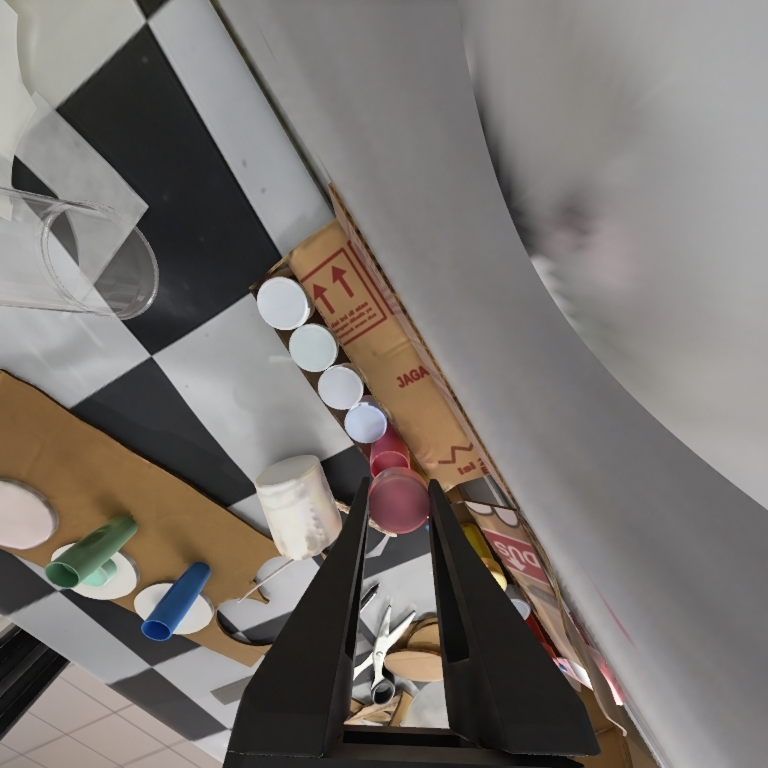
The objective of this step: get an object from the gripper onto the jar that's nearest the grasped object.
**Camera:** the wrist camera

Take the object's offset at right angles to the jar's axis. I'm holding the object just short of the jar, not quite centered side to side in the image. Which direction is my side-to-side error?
Rightward.
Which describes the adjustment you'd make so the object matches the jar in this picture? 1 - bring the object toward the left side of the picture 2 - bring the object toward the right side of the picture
1
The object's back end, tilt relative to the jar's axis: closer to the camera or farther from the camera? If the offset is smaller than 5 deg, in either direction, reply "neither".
closer
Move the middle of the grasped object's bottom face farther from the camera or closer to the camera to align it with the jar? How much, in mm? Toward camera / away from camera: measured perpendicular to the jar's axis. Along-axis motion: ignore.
3.7 mm farther
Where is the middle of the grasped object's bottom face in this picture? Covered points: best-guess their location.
[398, 494]
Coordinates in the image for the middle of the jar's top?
[390, 468]
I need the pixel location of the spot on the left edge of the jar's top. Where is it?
[370, 469]
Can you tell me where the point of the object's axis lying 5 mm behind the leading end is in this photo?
[398, 500]
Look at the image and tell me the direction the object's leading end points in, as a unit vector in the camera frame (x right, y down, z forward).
[0.02, -0.09, 1.00]
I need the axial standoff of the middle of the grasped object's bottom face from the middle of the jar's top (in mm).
28.2
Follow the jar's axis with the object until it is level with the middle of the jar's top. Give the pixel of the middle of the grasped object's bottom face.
[396, 463]
